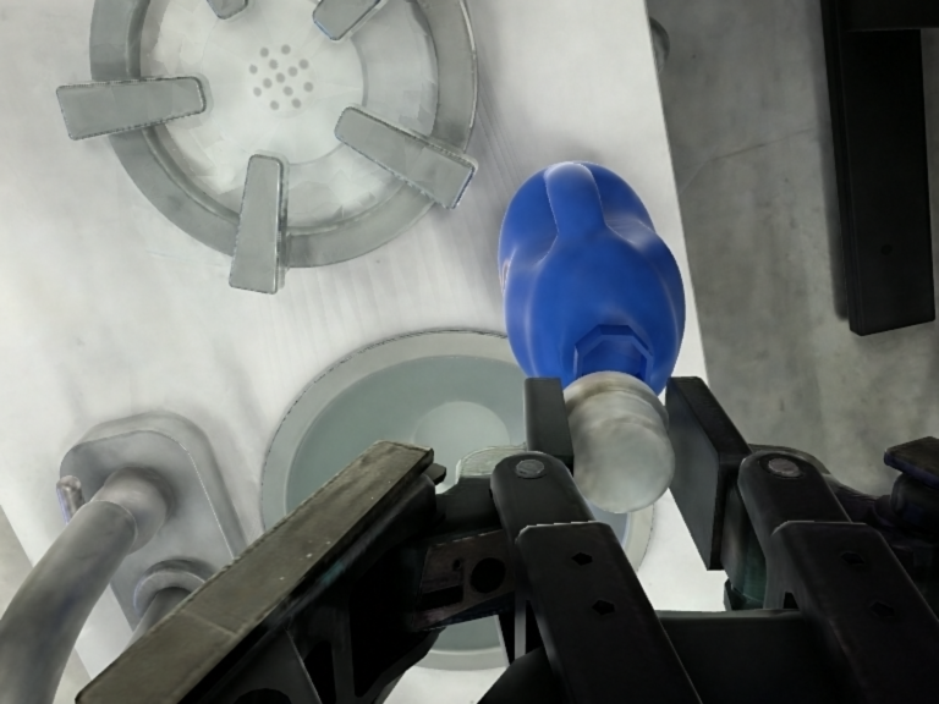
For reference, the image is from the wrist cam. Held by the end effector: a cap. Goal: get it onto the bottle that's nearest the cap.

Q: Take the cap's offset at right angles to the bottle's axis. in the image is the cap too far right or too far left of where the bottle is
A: too far left
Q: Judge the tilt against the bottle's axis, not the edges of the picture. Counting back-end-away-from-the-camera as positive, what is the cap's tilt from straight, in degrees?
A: -7 degrees
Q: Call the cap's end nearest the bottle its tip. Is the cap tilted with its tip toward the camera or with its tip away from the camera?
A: It's tilted 7° with its tip away from the camera.
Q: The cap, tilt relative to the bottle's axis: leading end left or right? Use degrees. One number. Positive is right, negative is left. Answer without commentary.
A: -3
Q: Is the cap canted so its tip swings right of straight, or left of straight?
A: Left
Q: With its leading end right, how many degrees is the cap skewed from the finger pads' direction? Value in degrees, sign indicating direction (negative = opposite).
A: 1
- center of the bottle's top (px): (614, 370)
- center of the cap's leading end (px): (606, 426)
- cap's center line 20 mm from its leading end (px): (620, 459)
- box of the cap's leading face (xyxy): [547, 370, 664, 480]
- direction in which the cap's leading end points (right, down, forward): [0.02, -0.23, 0.97]
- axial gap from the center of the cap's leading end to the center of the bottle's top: 31.2 mm
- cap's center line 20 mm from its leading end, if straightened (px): (619, 472)
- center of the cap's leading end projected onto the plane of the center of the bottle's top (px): (590, 370)
